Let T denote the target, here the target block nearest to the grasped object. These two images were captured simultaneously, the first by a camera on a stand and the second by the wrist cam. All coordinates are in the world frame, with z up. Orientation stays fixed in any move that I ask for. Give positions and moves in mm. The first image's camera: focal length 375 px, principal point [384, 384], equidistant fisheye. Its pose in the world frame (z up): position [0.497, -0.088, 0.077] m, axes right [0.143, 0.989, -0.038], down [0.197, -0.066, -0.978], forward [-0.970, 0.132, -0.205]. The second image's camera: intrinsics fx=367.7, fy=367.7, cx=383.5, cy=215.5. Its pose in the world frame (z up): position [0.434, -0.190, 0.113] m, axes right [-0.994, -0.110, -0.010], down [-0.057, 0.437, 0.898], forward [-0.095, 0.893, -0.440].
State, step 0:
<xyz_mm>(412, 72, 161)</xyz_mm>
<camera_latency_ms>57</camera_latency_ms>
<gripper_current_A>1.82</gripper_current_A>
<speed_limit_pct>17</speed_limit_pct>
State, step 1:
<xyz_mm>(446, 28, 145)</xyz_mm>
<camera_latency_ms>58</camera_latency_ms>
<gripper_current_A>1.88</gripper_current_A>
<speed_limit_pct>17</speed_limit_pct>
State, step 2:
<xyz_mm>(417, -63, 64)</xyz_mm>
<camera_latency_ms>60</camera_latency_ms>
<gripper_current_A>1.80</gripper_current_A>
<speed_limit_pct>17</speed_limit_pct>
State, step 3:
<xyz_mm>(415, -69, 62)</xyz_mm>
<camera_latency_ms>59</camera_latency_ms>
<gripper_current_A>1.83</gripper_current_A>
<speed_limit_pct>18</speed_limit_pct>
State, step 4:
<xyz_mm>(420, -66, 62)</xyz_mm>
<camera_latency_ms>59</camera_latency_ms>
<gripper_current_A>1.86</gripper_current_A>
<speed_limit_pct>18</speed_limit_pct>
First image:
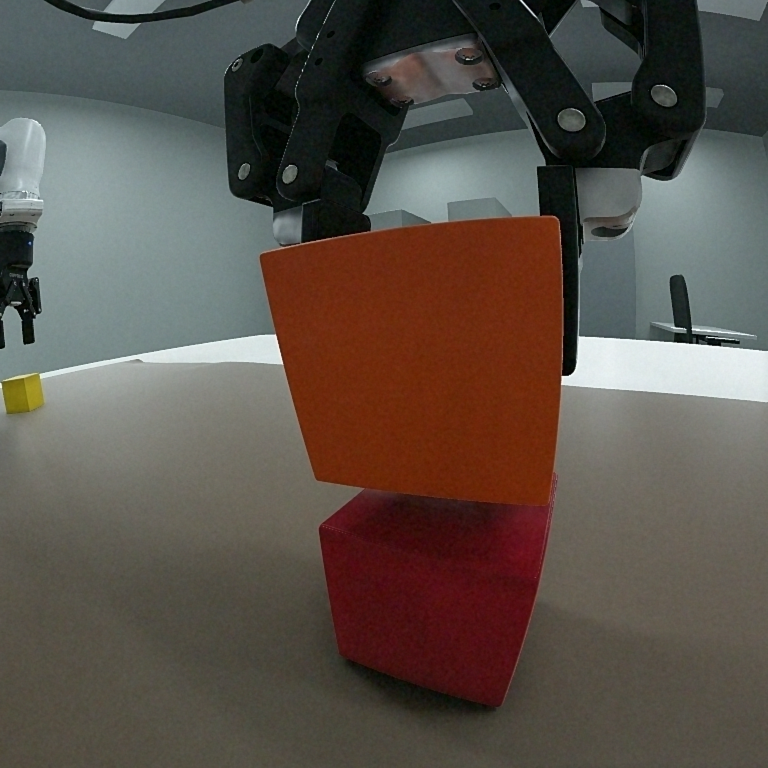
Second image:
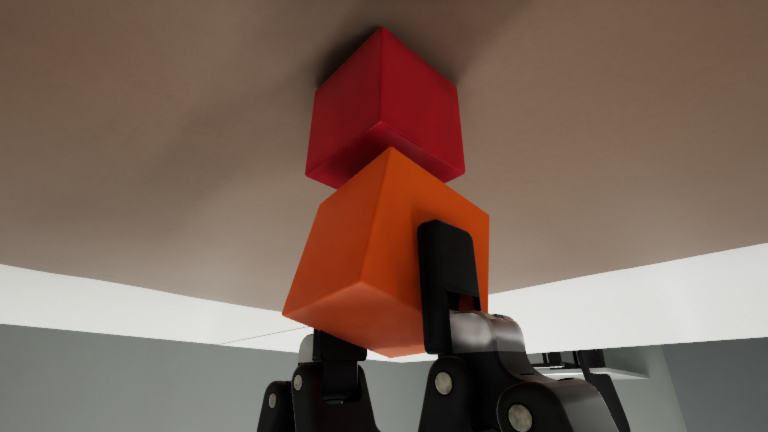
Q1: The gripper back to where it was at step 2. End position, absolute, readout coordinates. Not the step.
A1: (417, -63, 64)

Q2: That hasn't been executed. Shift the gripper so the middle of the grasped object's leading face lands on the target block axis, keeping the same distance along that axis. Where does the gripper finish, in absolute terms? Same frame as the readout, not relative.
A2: (427, -66, 62)

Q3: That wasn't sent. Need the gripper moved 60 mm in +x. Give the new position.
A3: (480, -66, 62)
